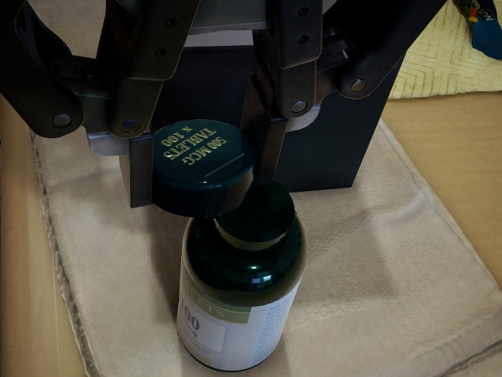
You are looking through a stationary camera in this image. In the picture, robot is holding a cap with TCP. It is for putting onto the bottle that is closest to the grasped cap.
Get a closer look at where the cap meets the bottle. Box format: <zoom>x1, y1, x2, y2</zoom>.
<zoom>50, 60, 350, 360</zoom>
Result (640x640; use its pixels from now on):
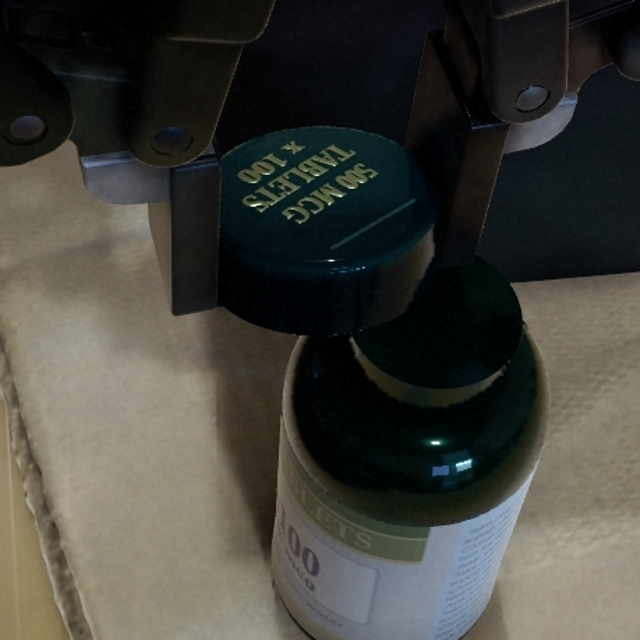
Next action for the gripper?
Tilt the cap's back end 6 degrees to the right and 12 degrees toward the viewer, pivoting on its lower end. Move the cap 21 mm to the right and 3 mm toward the viewer. Then slide it straight on.
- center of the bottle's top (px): (435, 312)
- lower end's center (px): (321, 258)
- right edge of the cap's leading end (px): (439, 265)
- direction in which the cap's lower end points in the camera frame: [-0.03, 0.77, 0.64]
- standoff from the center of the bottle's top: 7 mm
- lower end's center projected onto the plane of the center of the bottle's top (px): (318, 281)
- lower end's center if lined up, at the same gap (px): (440, 290)
